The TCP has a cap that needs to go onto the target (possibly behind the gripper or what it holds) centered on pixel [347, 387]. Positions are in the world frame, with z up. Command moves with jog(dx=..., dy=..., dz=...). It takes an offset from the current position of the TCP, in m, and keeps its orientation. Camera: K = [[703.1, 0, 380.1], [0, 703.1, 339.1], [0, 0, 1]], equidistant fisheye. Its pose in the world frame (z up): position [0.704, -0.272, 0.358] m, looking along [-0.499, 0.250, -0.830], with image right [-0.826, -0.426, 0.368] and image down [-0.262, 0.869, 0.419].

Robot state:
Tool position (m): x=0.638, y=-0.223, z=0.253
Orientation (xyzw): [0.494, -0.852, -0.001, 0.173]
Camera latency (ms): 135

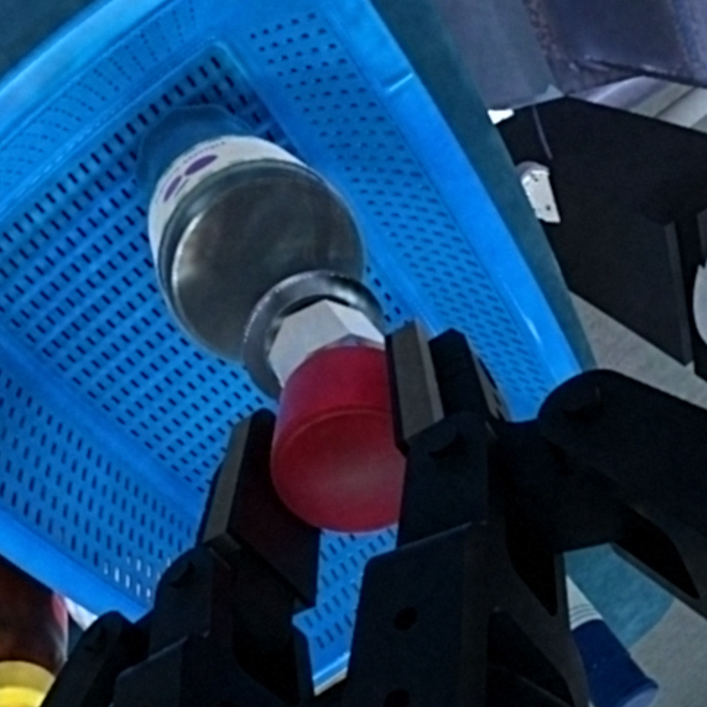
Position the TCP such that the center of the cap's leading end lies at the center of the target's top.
jog(dx=0.001, dy=-0.002, dz=-0.005)
